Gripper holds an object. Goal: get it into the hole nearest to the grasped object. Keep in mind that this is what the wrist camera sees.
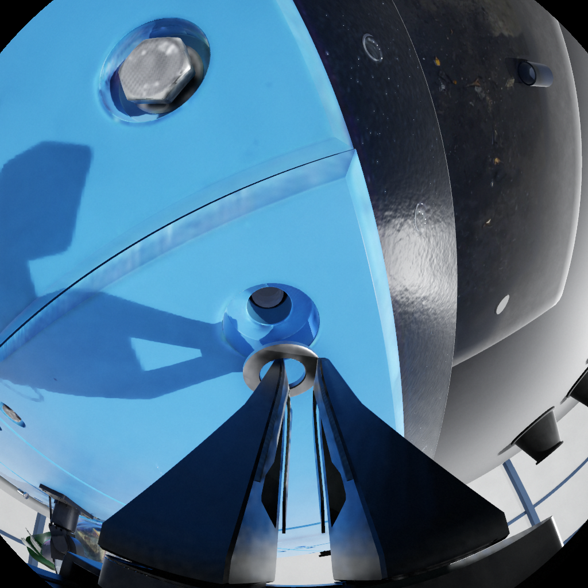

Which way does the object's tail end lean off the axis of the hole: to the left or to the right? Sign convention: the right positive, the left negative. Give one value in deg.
0

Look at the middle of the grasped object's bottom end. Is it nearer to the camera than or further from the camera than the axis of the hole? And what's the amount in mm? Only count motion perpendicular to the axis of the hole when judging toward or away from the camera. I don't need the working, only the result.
further, 9.2 mm

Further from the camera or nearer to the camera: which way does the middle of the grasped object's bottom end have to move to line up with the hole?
nearer

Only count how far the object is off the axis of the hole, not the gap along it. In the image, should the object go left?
Yes

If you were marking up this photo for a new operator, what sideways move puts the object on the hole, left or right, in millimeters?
Left, 2.3 mm
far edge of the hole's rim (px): x=275, y=361
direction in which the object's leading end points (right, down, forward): [-0.13, -0.48, 0.87]
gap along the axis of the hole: 16.1 mm
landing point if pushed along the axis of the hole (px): x=278, y=343
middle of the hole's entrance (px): x=271, y=327
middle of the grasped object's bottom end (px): x=282, y=370
